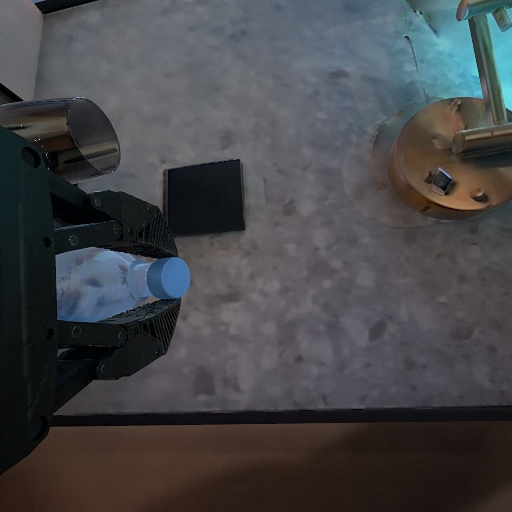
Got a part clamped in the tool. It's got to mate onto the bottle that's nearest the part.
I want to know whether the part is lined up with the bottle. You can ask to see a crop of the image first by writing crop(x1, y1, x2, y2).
crop(110, 230, 210, 330)
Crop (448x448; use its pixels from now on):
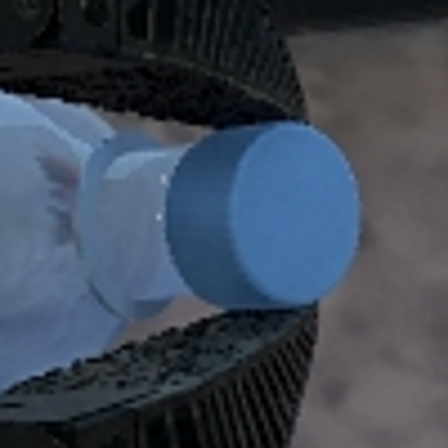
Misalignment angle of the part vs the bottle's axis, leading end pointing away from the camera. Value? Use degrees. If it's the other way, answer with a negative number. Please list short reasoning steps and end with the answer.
If it were straight, the part would be seen about 62° from end-on
It's seen about 44° from end-on
Its back end leans 62 - 44 = 18° towards the camera, so its leading end points away from the camera
So: 18
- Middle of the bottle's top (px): (197, 219)
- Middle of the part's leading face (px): (238, 218)
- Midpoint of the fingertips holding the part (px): (280, 215)
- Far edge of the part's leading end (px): (302, 212)
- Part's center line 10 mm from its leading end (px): (282, 215)
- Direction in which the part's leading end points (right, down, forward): [-0.89, 0.10, 0.44]
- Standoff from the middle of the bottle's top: 7.0 mm
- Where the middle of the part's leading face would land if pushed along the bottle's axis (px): (199, 222)
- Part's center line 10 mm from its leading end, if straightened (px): (294, 213)
